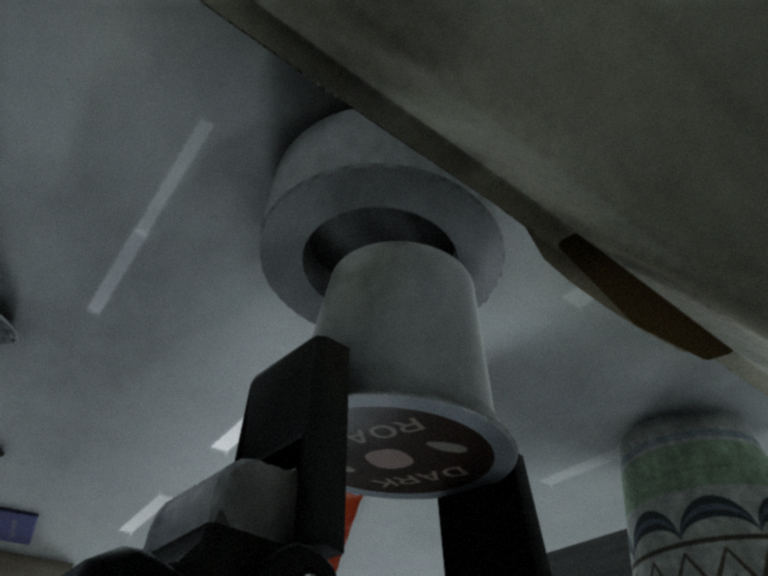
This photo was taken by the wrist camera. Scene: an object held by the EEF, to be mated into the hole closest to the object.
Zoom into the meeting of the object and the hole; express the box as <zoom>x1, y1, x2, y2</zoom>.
<zoom>160, 120, 610, 570</zoom>
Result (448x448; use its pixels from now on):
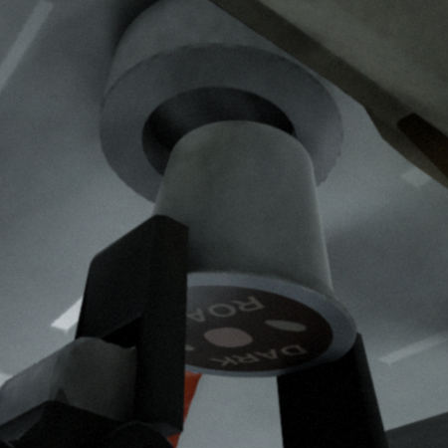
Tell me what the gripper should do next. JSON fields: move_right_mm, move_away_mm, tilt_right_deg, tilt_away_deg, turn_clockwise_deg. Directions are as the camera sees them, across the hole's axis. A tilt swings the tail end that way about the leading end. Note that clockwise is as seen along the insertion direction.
{"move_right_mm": -5.7, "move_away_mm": -4.1, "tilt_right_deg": 2, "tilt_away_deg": -3, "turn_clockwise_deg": 0}
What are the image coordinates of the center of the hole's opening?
(219, 146)
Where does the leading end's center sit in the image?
(240, 170)
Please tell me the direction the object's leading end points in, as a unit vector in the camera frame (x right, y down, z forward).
[0.07, -0.76, 0.64]
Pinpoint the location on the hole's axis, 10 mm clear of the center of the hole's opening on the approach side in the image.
(217, 175)
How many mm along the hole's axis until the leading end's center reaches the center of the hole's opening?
4 mm
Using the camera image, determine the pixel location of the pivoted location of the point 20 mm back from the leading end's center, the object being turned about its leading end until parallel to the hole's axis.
(239, 233)
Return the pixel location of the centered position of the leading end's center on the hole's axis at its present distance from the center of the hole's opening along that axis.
(218, 158)
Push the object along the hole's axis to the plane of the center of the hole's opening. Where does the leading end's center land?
(240, 158)
